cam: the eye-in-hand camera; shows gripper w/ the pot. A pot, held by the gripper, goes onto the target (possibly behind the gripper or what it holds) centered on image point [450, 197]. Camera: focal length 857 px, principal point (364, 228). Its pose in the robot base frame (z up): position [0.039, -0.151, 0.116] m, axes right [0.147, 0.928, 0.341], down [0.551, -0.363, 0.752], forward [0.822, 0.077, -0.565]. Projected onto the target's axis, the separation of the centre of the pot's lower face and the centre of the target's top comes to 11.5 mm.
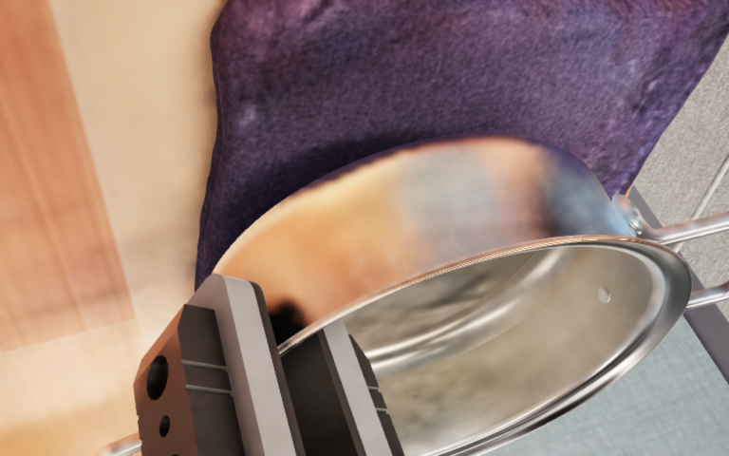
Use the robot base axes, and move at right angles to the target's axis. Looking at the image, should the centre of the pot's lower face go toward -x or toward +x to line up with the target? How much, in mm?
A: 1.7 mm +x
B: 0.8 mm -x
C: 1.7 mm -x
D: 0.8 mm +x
A

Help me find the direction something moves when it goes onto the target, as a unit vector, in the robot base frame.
[0.00, 0.00, -1.00]

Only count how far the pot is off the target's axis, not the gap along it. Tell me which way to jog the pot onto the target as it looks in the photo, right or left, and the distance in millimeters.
Right, 16.2 millimeters

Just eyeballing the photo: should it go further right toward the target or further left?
It should go further right.

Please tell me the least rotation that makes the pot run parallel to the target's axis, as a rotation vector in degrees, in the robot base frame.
[-2, -3, 0]

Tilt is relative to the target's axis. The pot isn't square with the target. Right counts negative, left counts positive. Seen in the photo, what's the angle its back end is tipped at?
3°

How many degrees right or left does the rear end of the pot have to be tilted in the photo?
3° right.

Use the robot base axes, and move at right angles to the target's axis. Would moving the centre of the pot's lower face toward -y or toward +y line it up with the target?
+y

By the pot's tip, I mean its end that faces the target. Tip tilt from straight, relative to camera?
3° toward the camera.

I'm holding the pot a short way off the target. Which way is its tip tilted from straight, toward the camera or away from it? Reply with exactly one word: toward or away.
toward
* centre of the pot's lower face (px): (397, 262)
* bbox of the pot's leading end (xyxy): [202, 126, 579, 361]
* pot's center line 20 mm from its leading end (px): (431, 344)
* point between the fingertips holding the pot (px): (252, 353)
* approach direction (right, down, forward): [-0.34, -0.75, 0.56]
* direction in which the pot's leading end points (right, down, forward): [-0.31, -0.79, 0.52]
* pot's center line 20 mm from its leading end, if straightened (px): (434, 341)
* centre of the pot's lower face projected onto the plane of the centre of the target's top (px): (378, 221)
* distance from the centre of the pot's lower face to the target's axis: 16.8 mm
